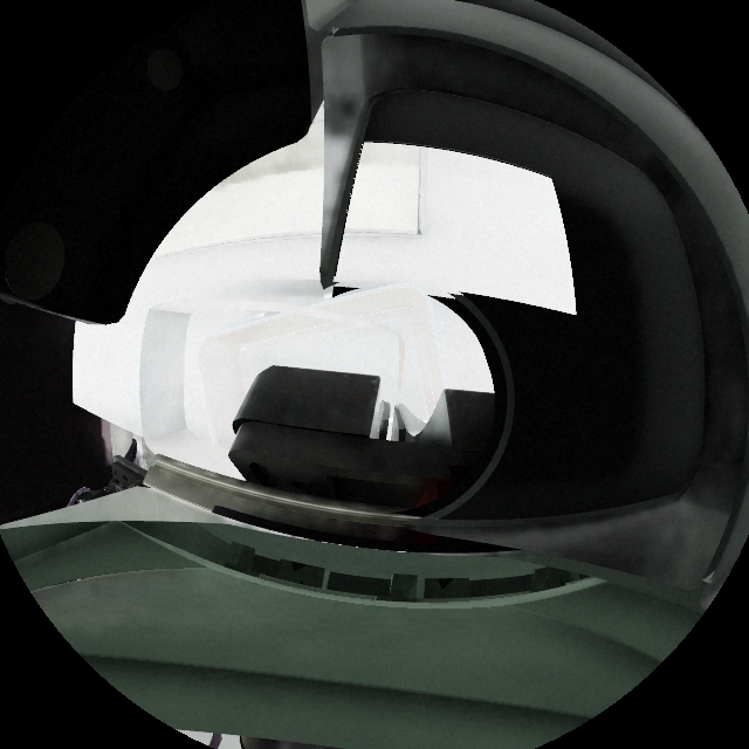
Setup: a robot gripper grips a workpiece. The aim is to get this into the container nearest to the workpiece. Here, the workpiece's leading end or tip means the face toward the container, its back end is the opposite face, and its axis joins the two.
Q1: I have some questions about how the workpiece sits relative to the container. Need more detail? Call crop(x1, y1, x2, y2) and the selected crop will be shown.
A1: crop(80, 120, 530, 570)
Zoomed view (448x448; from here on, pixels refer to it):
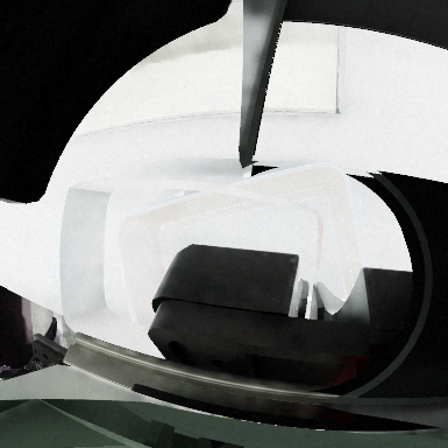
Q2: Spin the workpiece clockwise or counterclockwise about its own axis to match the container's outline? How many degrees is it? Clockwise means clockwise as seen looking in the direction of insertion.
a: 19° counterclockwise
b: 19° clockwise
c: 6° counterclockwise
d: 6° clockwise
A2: a
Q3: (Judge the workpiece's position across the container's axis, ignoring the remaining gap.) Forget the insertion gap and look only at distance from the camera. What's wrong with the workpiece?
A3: Too far from the camera.
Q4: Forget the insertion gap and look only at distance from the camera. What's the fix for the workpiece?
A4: Move it toward the camera.
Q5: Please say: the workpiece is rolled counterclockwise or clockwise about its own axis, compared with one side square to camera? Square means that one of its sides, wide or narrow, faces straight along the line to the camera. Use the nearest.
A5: Clockwise
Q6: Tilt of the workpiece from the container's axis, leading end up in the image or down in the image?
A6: Up
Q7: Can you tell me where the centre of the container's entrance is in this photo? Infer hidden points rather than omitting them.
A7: x=226, y=270
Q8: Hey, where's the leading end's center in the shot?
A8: x=190, y=269
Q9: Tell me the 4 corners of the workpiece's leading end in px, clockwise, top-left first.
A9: x=109, y=185, x=327, y=203, x=303, y=366, x=104, y=313
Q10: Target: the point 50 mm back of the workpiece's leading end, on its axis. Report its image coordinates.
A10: x=150, y=281
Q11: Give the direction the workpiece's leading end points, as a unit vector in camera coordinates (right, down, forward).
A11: [0.13, -0.09, 0.99]
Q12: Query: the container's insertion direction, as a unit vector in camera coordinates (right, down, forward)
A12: [0.13, -0.05, 0.99]
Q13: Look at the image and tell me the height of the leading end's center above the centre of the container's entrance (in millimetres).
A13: 6 mm
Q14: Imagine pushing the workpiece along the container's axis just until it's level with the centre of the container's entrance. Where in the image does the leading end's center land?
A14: x=194, y=268
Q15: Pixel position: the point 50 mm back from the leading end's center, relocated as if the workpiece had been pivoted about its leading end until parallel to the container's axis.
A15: x=149, y=277
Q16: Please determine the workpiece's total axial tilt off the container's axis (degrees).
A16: 2°
